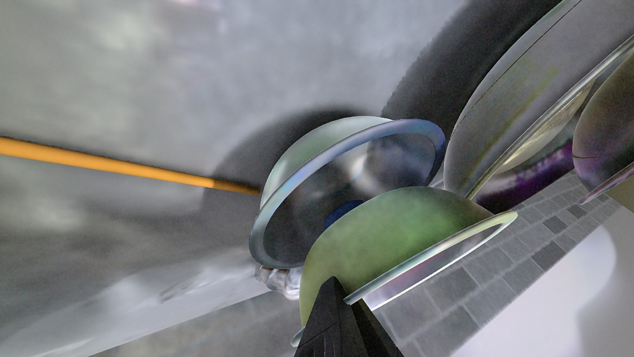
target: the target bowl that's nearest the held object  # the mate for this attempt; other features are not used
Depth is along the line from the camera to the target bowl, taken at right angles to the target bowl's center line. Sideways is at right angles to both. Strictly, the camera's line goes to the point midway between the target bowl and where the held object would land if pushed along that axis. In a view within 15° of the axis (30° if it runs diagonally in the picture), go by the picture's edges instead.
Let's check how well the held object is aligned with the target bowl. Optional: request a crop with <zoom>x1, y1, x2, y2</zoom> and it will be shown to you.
<zoom>180, 0, 510, 330</zoom>
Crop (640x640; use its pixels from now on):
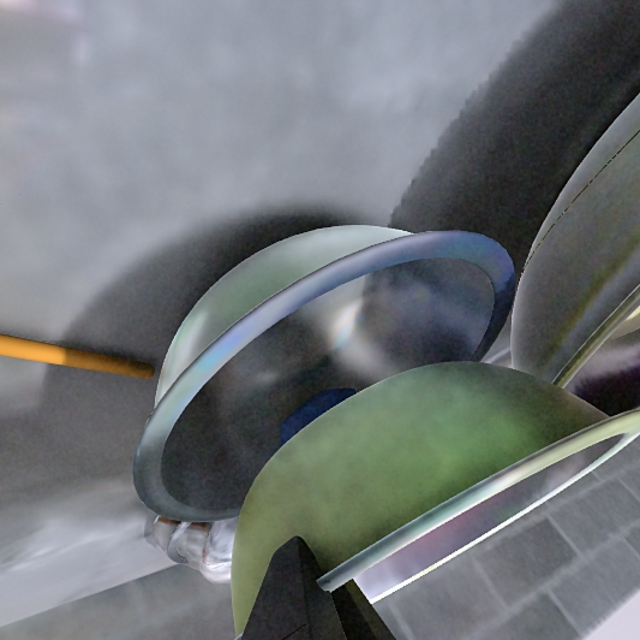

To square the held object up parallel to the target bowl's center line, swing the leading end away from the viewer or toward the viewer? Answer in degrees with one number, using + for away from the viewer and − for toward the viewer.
1

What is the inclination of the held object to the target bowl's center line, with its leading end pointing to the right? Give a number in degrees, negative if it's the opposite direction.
2

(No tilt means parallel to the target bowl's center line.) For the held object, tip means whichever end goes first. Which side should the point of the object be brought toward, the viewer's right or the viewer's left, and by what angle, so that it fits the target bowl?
The viewer's left, 2°

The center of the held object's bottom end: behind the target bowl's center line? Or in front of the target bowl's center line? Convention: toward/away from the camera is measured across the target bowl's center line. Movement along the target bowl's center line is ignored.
behind
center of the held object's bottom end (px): [361, 440]
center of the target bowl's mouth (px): [339, 408]
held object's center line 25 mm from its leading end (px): [395, 493]
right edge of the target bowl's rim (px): [498, 303]
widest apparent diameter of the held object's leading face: 252 px
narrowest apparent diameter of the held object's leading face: 77 px
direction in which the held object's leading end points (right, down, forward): [-0.43, -0.74, 0.52]
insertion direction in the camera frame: [-0.44, -0.71, 0.54]
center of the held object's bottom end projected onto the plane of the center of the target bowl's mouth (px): [346, 417]
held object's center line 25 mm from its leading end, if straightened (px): [396, 492]
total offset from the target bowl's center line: 12.3 mm
